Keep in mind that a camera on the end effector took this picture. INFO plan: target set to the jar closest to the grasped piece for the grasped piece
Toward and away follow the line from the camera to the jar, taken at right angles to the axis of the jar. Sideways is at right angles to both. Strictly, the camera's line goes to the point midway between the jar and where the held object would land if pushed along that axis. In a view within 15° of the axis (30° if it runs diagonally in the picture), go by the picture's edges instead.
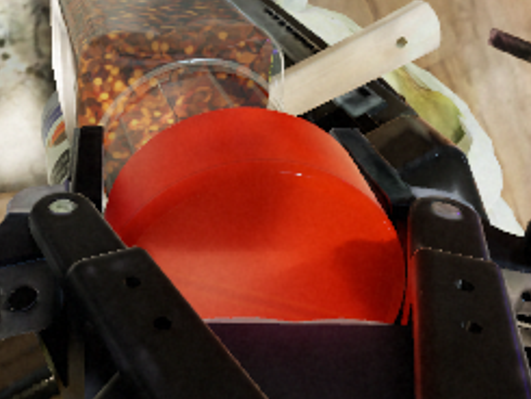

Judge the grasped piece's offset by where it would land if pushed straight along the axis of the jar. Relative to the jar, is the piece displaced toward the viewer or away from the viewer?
Toward the viewer
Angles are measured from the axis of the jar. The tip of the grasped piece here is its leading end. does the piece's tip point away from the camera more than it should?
yes
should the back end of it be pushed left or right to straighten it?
right
